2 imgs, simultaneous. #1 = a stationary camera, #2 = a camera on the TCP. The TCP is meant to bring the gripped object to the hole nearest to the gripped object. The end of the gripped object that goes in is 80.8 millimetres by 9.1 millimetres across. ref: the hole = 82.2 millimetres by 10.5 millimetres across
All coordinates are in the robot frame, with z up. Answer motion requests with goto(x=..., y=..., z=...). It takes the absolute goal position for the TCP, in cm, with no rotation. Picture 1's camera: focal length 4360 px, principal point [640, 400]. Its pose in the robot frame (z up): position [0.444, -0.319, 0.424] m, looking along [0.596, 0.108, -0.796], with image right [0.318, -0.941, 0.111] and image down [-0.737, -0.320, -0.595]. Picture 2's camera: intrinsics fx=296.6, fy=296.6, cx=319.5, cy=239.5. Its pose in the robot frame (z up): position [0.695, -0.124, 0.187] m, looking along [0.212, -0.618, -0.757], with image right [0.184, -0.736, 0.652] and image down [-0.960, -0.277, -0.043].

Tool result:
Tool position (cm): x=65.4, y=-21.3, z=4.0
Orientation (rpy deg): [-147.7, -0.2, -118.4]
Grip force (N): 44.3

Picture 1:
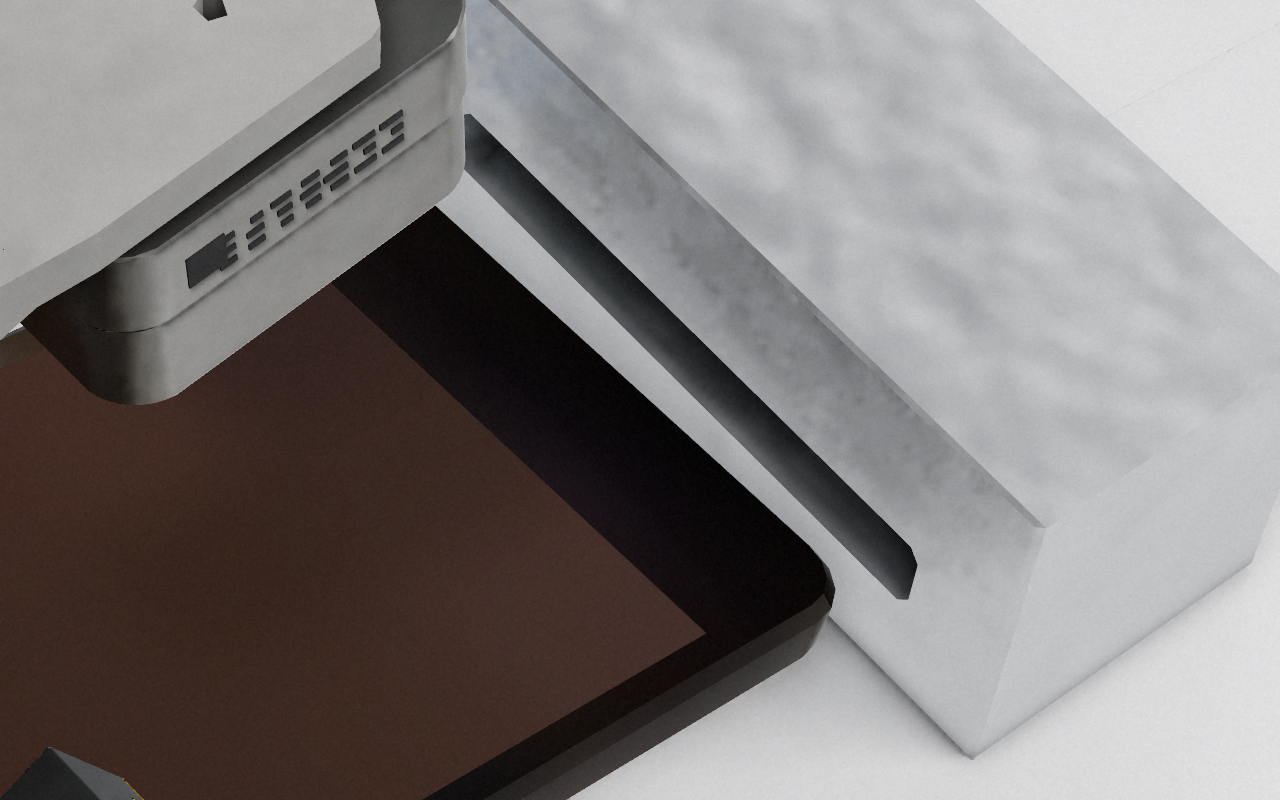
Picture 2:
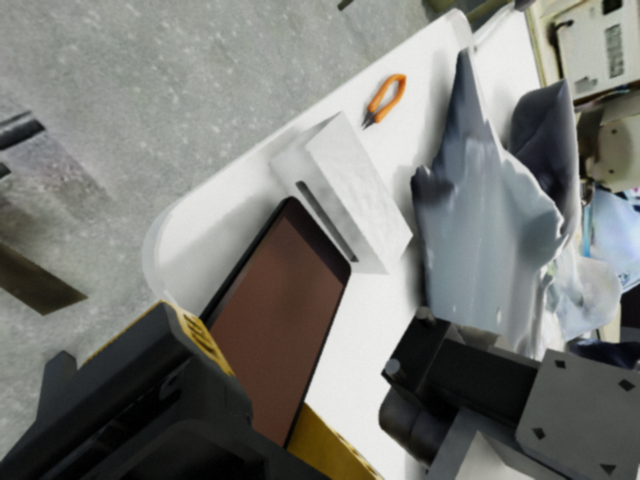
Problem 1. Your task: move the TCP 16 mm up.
goto(x=65.4, y=-21.3, z=5.6)

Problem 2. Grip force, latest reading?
44.3 N
